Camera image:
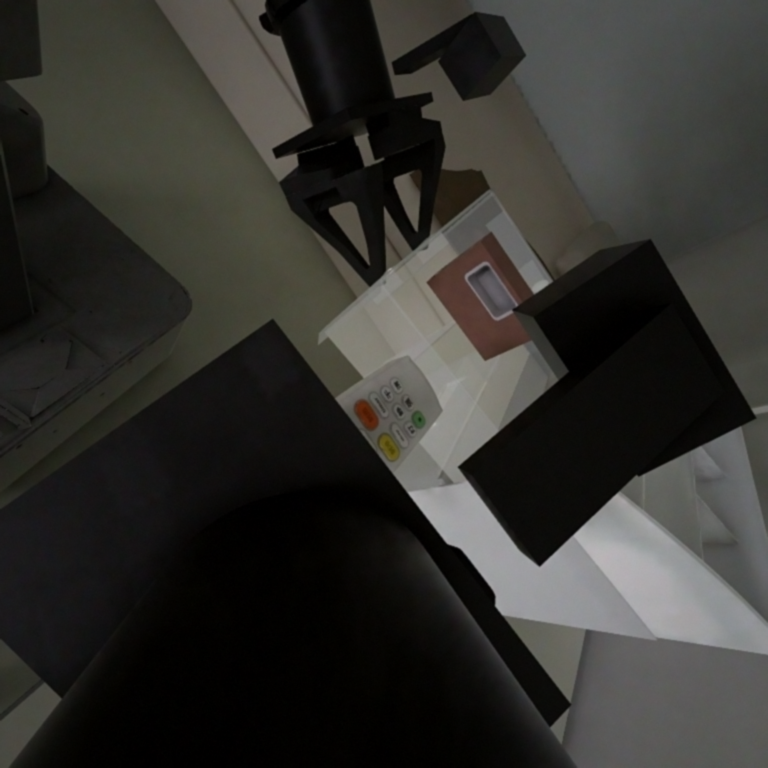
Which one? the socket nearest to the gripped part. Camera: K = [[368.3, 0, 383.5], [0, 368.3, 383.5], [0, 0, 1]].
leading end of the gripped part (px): (419, 383)
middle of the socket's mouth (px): (491, 292)
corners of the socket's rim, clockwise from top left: (466, 278), (487, 263), (517, 306), (495, 318)
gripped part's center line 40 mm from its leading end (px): (372, 426)
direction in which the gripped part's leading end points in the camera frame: [0.65, -0.56, 0.51]
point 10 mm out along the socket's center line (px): (487, 297)
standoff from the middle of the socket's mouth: 130.2 mm
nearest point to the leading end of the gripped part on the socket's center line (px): (422, 385)
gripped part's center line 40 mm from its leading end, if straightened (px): (385, 428)
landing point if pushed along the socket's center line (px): (488, 290)
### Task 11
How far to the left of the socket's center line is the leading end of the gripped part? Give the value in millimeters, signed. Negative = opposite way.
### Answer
+2.1
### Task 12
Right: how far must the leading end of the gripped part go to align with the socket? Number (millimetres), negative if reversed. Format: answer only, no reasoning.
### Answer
+2.1
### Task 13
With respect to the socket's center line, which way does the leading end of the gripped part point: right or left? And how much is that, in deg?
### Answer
right, 11°
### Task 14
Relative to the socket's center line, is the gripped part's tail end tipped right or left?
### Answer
left
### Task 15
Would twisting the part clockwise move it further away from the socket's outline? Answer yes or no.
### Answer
Yes
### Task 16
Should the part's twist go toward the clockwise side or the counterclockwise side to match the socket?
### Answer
counterclockwise
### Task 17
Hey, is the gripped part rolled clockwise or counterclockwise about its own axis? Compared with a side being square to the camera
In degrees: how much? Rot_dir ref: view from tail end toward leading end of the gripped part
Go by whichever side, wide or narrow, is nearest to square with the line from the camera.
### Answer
clockwise, 19°
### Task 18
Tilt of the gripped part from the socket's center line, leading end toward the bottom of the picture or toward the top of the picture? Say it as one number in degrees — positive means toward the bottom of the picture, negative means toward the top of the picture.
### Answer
-5
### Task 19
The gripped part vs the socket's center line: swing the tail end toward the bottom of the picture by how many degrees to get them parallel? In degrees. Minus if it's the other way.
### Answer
-5
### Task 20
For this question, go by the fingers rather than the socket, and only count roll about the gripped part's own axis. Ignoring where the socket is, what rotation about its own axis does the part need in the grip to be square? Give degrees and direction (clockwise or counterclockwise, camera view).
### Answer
6° counterclockwise
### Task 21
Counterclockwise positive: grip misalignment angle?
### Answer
-6°
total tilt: 12°
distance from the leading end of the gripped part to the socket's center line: 2.3 mm
